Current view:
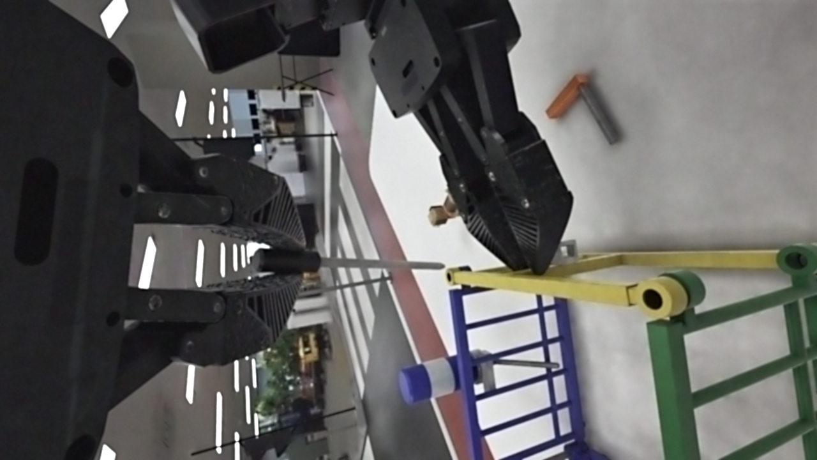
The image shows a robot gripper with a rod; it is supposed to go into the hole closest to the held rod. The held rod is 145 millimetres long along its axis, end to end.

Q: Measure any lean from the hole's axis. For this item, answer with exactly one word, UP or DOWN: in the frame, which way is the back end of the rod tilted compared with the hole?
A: UP
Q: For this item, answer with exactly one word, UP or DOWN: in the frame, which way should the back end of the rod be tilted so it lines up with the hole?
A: DOWN
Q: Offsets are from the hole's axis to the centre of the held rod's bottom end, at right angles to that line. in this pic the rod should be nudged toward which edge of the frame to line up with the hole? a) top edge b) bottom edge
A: b
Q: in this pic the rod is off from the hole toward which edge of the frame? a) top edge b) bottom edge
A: a
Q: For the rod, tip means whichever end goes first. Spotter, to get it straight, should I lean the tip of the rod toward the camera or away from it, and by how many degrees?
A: Toward the camera, 25°
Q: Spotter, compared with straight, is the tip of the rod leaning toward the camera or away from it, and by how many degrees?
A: Away from the camera, 25°
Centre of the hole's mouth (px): [448, 277]
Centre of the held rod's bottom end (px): [443, 266]
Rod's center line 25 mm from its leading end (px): [421, 265]
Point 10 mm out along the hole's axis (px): [437, 279]
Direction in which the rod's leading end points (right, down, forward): [0.73, 0.09, 0.68]
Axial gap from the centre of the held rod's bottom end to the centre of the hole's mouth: 3.2 mm
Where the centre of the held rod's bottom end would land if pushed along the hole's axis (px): [447, 265]
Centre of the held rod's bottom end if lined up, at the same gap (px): [445, 277]
